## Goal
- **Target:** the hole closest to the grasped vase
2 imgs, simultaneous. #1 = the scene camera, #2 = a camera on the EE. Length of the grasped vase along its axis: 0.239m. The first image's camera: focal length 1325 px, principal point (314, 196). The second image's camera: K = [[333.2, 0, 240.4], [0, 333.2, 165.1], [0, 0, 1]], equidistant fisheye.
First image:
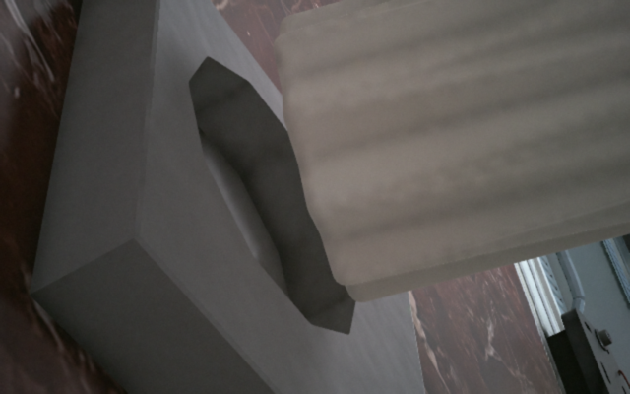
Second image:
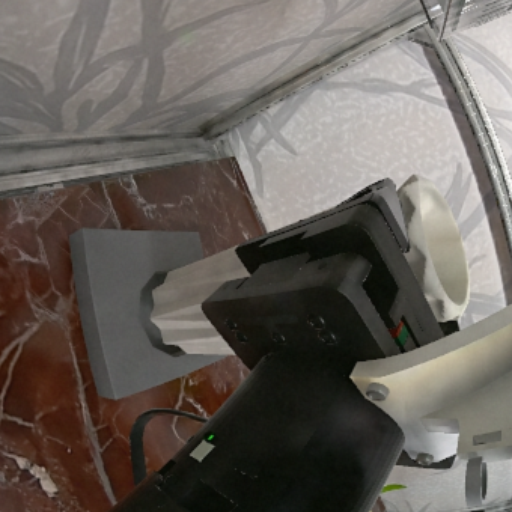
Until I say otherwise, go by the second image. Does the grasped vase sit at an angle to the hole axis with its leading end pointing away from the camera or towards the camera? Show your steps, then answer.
Leading end at (188, 310)
50 mm back along its center line: (217, 306)
If it were straight, that would be at (228, 303)
The difference has a component of 9.9 px towards the camera
At about 0.76 px/mm, that's 9.9 / 0.76 = 13.0 mm
Its back end leans asin(13.0 / 50) = 15° that way, so its leading end points away from the camera
Answer: Away

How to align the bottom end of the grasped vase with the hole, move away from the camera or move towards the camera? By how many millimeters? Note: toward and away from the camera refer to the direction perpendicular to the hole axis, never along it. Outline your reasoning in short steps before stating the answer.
The second image: leading end at (188, 310), hole at (175, 312)
The first image: leading end at (314, 162), hole at (278, 194)
Let g be the gap along the axis, d the offset away from the second image's camera, and s the offset downward in the second image
s ≈ 0.0 mm
In the second image it looks 12.4 mm out along the axis: 0.67 g + 0.74 d = 12.4
In the first image it looks 13.2 mm out along the axis: 0.95 g - 0.15 d + 0.26 s = 13.2
Solving: g = 14.5 mm, d = 3.7 mm
Answer: 3.7 mm towards
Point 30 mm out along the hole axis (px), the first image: (368, 146)
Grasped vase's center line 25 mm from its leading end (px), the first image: (400, 139)
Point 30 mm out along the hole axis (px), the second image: (197, 309)
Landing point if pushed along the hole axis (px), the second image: (178, 312)
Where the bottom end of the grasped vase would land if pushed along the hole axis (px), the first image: (271, 185)
